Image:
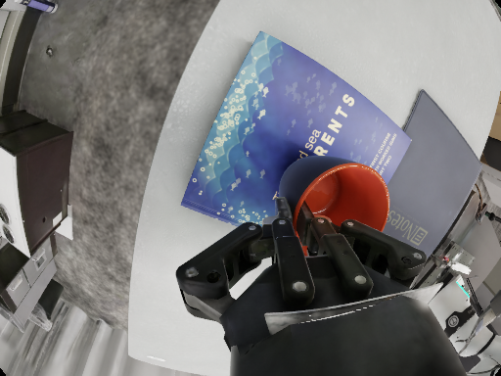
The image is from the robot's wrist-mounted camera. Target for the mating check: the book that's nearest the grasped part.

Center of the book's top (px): (312, 167)
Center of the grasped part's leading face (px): (309, 187)
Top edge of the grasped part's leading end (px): (311, 156)
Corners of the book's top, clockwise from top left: (260, 29), (413, 139), (335, 258), (179, 205)
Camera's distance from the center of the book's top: 24.4 cm
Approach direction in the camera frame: [-0.08, -0.41, 0.91]
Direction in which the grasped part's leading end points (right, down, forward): [-0.09, -0.30, 0.95]
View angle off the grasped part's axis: 27°
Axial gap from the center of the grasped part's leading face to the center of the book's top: 9.9 mm
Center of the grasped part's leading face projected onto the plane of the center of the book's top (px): (306, 184)
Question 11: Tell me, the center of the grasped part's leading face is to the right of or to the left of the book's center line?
Left
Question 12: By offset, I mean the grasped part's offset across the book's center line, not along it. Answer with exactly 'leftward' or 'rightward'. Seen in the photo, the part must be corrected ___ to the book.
rightward
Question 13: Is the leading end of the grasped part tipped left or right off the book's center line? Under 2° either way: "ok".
ok
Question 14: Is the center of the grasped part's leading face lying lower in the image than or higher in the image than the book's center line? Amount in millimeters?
19.9 mm lower
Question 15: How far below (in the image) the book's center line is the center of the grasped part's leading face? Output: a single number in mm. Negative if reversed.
19.9
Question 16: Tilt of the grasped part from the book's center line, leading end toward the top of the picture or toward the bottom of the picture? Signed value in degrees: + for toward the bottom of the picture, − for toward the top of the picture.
7
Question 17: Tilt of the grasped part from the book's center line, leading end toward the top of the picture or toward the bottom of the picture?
Down
